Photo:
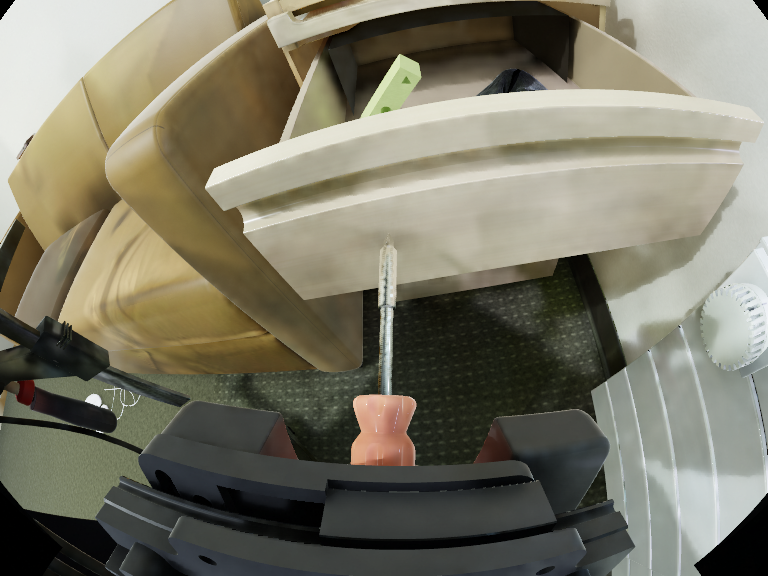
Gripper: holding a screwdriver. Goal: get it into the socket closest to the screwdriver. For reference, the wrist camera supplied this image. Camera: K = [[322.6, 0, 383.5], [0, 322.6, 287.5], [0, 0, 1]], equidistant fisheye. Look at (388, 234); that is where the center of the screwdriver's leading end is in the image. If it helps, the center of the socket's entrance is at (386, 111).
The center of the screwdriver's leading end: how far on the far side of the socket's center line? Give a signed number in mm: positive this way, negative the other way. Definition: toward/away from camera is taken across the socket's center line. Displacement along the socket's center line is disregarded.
-0.4
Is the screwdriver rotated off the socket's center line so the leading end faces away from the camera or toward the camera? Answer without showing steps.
Toward
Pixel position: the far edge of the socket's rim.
(385, 116)
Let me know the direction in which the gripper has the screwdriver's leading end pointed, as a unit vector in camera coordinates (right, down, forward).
[0.03, -0.91, 0.41]
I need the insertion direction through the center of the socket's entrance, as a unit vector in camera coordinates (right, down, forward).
[0.03, -0.86, 0.51]
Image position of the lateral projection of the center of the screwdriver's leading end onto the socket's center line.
(380, 234)
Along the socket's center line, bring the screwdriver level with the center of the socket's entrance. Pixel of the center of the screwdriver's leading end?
(391, 111)
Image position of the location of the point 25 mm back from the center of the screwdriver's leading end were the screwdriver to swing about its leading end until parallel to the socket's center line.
(387, 269)
